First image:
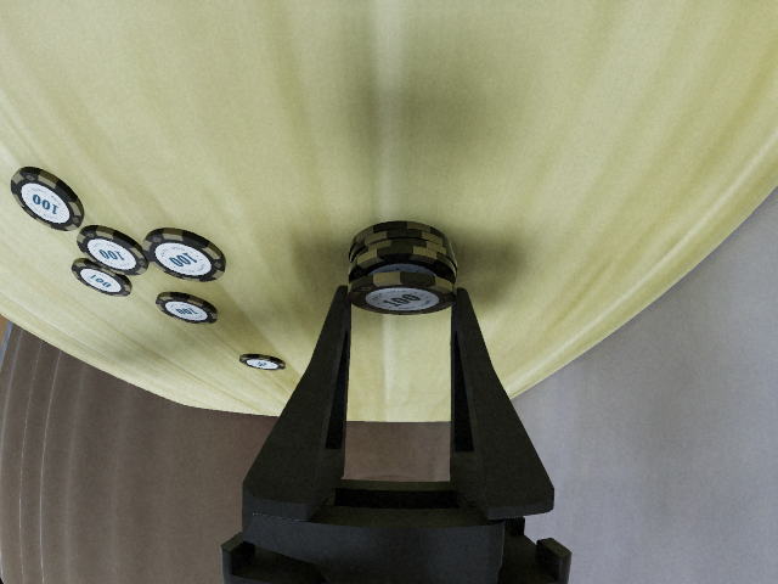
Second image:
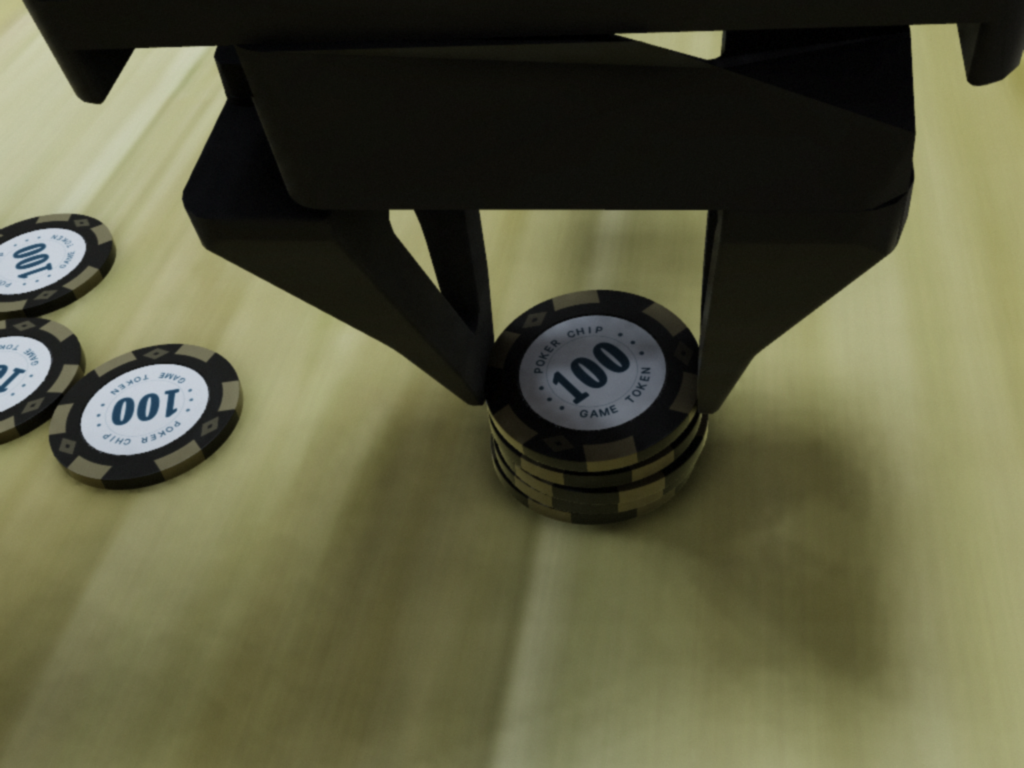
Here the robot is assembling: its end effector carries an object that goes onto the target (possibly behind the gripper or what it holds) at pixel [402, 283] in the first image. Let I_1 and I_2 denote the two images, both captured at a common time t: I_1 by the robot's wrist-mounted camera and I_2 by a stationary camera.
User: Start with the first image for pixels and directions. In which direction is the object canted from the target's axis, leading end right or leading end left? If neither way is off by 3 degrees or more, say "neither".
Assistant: neither
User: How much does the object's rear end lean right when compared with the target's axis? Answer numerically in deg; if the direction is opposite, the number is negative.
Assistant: -1.1
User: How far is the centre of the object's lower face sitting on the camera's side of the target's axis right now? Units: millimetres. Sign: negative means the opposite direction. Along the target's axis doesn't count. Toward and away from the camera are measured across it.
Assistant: -0.2
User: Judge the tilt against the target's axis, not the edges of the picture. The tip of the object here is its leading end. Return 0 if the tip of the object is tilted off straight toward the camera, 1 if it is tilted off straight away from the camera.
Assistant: 0
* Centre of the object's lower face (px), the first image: (402, 292)
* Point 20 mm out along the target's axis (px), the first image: (402, 333)
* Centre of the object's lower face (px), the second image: (593, 381)
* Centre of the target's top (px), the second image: (593, 394)
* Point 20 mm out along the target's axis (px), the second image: (588, 313)
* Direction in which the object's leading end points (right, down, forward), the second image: [0.13, 0.61, 0.78]
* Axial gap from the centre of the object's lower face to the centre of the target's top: 3.7 mm
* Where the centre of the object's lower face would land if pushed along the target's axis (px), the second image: (594, 395)
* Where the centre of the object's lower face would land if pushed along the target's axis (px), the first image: (402, 283)
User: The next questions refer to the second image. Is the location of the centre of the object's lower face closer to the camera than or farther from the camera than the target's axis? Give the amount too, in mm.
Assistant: Closer, 0.2 mm
